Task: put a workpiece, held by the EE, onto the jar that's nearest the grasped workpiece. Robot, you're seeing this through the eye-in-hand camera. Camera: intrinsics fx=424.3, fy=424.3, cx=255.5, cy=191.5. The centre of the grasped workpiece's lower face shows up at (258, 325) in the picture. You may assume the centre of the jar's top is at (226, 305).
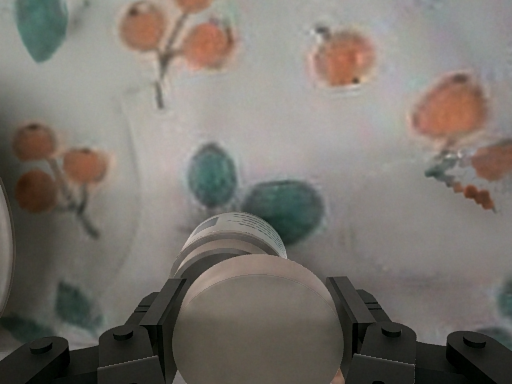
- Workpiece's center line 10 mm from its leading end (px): (257, 345)
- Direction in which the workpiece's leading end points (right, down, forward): [0.01, -0.31, 0.95]
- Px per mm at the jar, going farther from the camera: 2.6
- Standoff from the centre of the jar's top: 13.9 mm
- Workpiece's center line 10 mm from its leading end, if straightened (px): (257, 341)
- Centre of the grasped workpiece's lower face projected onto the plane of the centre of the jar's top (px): (258, 306)
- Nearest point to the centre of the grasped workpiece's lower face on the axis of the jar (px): (222, 324)

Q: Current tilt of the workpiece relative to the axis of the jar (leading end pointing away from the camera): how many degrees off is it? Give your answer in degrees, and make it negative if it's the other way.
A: -8.0

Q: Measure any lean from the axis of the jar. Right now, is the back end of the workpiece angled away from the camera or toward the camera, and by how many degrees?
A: Away from the camera, 8.0 degrees

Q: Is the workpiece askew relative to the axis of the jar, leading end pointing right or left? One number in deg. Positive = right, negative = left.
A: -1.1
